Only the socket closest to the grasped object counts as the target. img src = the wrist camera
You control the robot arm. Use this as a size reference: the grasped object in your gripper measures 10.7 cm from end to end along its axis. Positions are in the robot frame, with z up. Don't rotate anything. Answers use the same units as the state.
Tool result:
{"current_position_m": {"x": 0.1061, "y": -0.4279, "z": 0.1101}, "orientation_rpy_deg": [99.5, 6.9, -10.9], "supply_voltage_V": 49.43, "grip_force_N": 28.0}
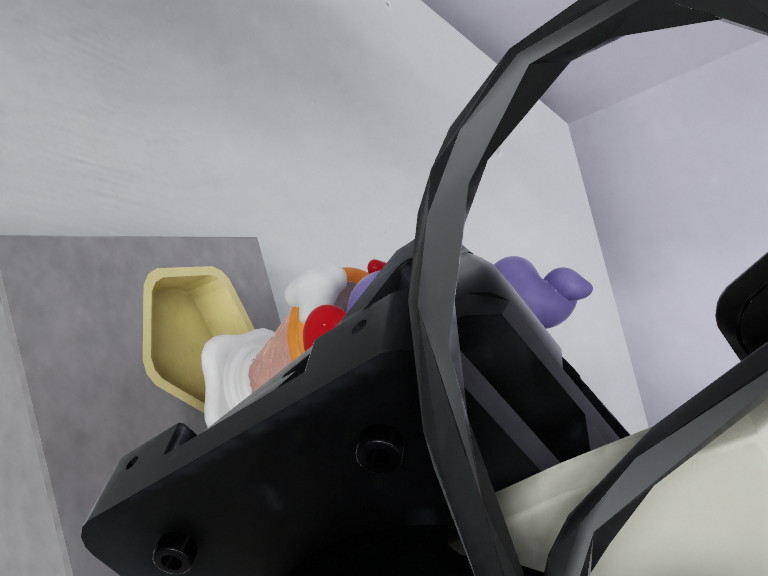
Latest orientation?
[99.5, 6.9, -10.9]
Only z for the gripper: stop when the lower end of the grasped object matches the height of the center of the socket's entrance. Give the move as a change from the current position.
{"x": 0.0000, "y": 0.0000, "z": -0.0088}
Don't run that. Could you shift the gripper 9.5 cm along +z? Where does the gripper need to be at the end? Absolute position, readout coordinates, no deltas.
{"x": 0.1061, "y": -0.4279, "z": 0.2051}
